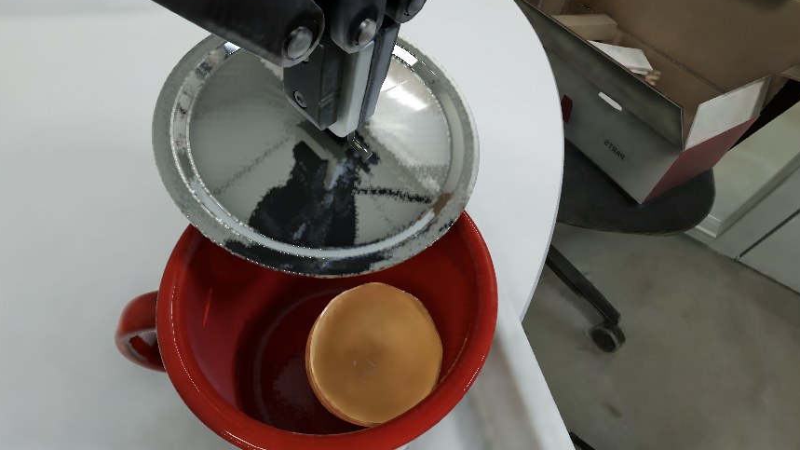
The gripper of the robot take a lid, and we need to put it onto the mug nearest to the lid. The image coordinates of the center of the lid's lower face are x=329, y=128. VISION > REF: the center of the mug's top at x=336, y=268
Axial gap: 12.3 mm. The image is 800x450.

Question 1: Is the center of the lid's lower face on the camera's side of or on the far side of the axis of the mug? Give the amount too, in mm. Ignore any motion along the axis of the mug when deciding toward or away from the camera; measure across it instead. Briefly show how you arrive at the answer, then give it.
Leading end at x=329, y=128, mug at x=336, y=268
Gap along the axis ≈ 12.3 mm
Pushed straight on, it lands at x=330, y=155
Its miss has a component of 111.8 px away from the camera
Scale that way ≈ 2.53 px/mm
Offset = 111.8 / 2.53 = 44.2 mm
Answer: far side, 44.2 mm
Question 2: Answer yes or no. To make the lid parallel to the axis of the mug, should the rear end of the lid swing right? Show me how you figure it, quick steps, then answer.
Leading end at x=329, y=128
10 mm back along its center line: x=331, y=109
If it were straight, that would be at x=328, y=104
The difference has a component of 3.5 px right
At about 3.32 px/mm, that's 3.5 / 3.32 = 1.1 mm
Its rear end leans asin(1.1 / 10) = 6° that way, so its leading end points left
Answer: no
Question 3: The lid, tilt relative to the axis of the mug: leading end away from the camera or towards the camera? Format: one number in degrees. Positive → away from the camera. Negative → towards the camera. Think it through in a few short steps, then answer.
Leading end at x=329, y=128
10 mm back along its center line: x=331, y=109
If it were straight, that would be at x=328, y=104
The difference has a component of 4.4 px towards the camera
At about 2.1 px/mm, that's 4.4 / 2.1 = 2.1 mm
Its rear end leans asin(2.1 / 10) = 12° that way, so its leading end points away from the camera
Answer: 12
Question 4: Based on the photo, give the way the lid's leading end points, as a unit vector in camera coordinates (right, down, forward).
[-0.21, 0.48, 0.85]
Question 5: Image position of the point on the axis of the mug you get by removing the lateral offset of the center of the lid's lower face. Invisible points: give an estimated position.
x=335, y=244
